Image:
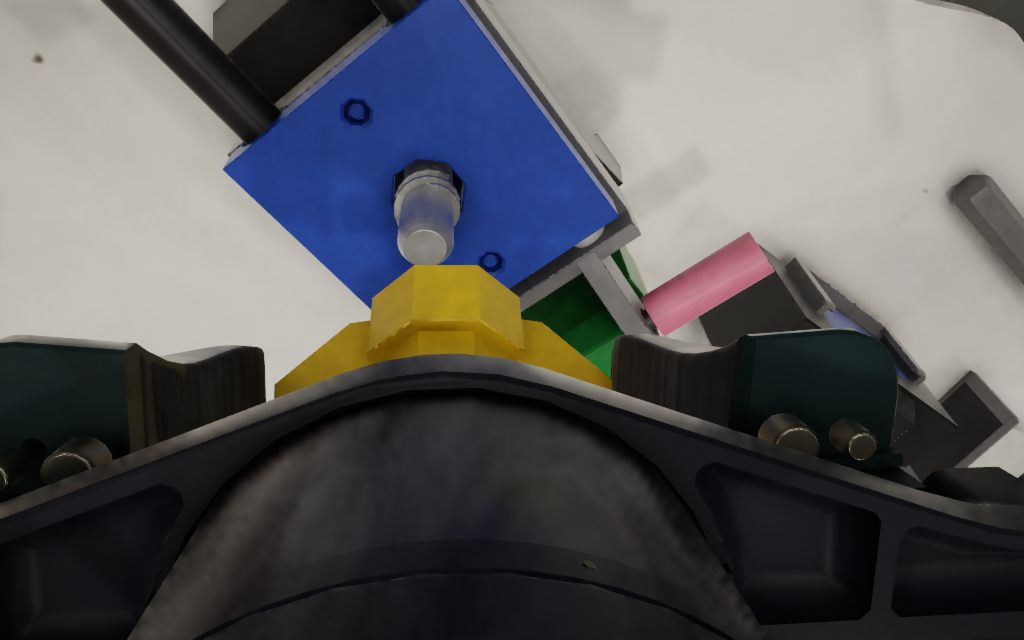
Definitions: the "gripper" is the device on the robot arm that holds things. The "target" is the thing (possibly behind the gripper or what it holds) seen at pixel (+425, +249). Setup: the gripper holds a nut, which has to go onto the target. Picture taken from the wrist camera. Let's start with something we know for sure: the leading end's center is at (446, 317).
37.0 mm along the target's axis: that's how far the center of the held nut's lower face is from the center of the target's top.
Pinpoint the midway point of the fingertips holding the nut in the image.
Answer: (446, 389)

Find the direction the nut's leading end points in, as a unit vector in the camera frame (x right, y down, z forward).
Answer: [-0.06, -0.71, 0.71]

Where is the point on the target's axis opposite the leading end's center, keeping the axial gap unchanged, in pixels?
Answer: (422, 325)

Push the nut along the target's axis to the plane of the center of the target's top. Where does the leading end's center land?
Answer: (446, 241)

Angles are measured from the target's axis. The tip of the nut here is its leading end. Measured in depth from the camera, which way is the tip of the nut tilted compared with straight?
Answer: Toward the camera

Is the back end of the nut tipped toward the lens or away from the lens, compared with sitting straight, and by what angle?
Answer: Away from the lens, 10°

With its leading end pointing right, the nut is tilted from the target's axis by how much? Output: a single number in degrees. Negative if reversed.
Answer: 0

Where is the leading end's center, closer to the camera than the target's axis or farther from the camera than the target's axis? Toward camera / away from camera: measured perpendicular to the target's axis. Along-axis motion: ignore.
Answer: closer

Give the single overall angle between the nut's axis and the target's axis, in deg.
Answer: 10
